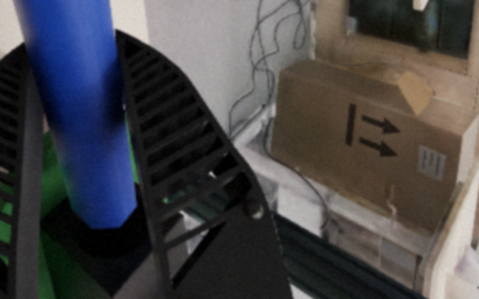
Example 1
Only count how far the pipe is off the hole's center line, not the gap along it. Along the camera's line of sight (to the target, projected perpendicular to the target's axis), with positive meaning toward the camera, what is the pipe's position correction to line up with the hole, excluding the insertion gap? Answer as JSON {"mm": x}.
{"mm": -2.4}
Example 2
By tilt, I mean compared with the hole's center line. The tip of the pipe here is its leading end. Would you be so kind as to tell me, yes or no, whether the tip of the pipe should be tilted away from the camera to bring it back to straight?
No
